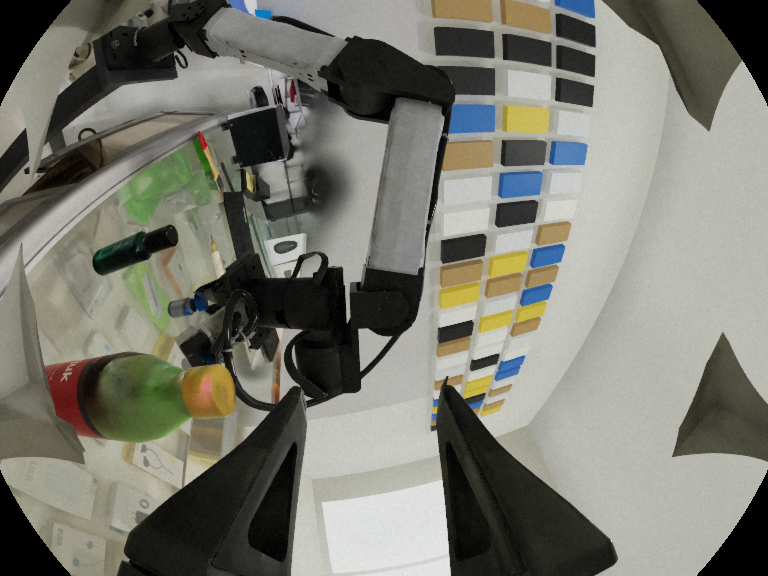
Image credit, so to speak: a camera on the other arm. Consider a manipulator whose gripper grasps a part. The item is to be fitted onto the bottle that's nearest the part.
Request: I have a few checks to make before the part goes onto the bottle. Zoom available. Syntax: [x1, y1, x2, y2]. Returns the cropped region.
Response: [160, 270, 260, 370]
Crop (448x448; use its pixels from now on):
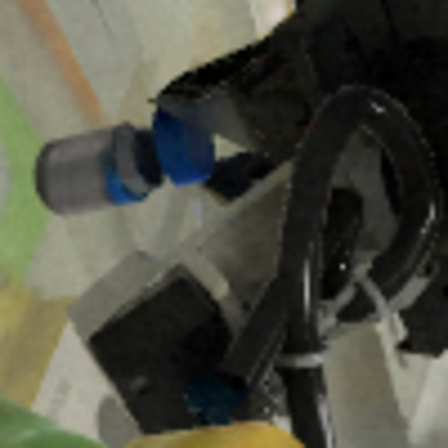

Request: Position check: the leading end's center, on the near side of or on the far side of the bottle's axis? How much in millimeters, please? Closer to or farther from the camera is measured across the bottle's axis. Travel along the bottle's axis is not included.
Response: Unclear from this view: probably between 1.0 mm to the near side and 11.0 mm to the far side. A closer look or another angle would help.

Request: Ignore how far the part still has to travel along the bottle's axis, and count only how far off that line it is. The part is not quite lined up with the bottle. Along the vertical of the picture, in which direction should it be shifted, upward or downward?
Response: Downward

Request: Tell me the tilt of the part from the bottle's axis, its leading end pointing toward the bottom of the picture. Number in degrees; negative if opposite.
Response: 1.7

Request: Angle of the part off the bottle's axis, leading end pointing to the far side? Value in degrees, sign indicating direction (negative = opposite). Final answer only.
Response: -7.2

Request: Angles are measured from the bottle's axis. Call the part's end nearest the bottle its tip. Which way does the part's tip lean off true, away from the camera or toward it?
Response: Toward

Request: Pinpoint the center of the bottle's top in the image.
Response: [149, 158]

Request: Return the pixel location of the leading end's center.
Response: [171, 145]

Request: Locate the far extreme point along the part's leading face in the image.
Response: [187, 141]

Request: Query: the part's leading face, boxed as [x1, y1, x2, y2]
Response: [152, 103, 190, 187]

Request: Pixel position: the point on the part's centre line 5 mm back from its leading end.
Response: [185, 141]

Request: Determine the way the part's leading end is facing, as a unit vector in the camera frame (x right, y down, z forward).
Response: [-0.95, 0.23, -0.20]

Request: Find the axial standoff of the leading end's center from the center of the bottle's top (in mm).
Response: 8.7

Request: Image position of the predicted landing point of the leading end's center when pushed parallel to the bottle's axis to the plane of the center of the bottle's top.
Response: [149, 150]

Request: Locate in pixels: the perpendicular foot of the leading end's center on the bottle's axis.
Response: [171, 153]

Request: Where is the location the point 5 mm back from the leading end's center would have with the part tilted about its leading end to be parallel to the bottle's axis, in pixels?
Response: [184, 142]
